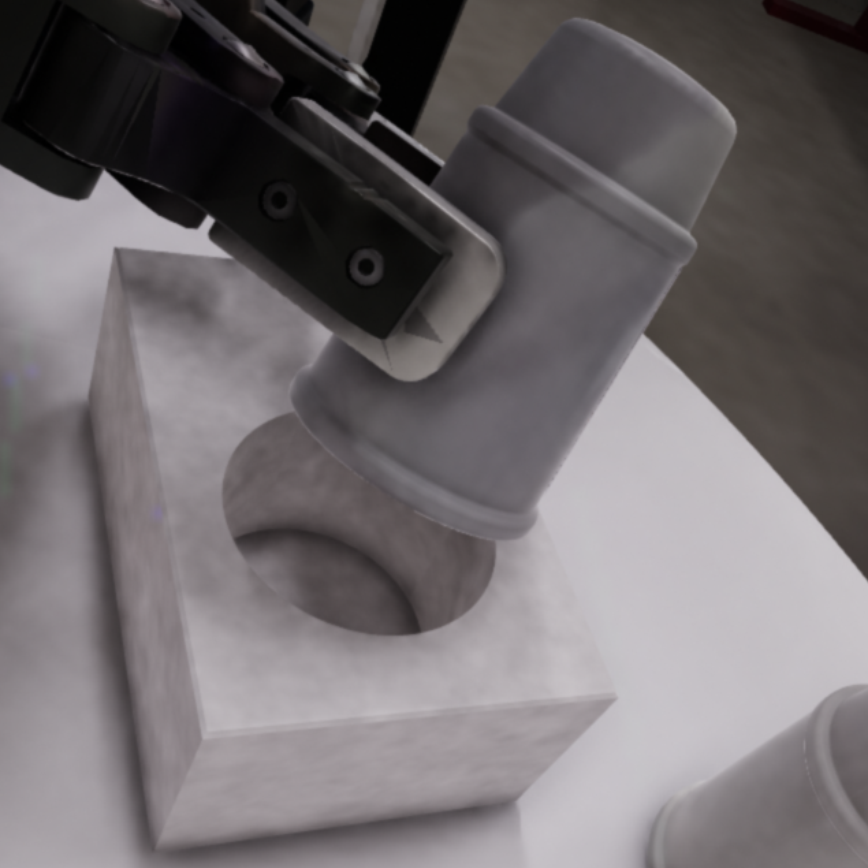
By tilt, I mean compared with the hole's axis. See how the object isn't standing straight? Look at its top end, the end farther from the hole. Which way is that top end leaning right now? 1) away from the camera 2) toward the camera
1

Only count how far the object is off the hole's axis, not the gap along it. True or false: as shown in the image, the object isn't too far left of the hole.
True

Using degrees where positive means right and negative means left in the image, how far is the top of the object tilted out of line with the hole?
3.5°

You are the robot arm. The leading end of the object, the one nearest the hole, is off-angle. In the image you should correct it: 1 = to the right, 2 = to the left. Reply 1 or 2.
1

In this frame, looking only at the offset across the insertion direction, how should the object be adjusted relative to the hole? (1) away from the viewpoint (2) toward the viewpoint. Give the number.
1

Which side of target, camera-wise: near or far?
Near.
